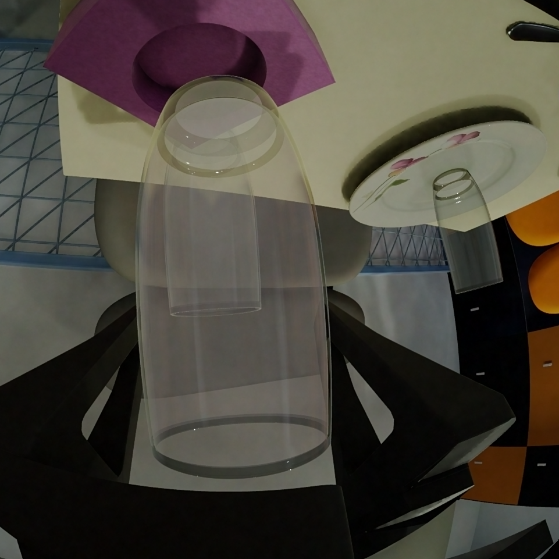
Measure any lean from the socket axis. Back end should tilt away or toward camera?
away
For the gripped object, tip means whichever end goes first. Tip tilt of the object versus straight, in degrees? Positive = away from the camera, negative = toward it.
+2°
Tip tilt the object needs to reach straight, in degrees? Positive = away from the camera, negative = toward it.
-2°
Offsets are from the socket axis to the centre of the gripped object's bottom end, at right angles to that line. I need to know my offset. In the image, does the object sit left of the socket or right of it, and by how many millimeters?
Right of it, 8 mm
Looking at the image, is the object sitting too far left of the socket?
No
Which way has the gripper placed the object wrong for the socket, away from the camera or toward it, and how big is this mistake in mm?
Away from the camera, 12 mm.
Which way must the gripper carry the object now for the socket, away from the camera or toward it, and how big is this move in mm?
Toward the camera, 12 mm.
